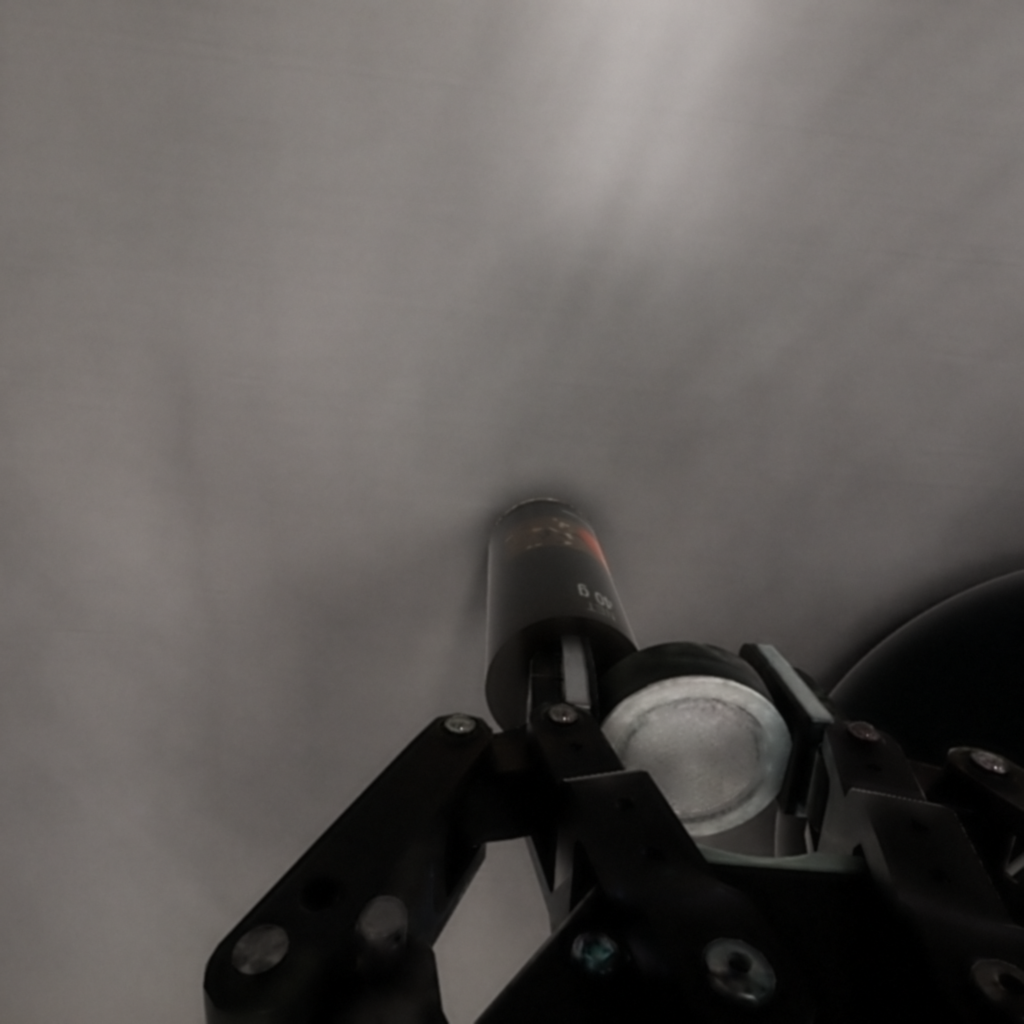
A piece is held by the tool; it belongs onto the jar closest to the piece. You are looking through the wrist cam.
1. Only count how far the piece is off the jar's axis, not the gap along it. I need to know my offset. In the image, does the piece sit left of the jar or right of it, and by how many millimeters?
Right of it, 22 mm

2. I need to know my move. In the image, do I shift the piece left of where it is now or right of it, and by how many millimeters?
Left of it, 22 mm

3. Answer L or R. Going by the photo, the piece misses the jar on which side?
R

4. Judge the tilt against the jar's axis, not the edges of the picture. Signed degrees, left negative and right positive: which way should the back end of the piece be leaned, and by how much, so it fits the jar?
+3°
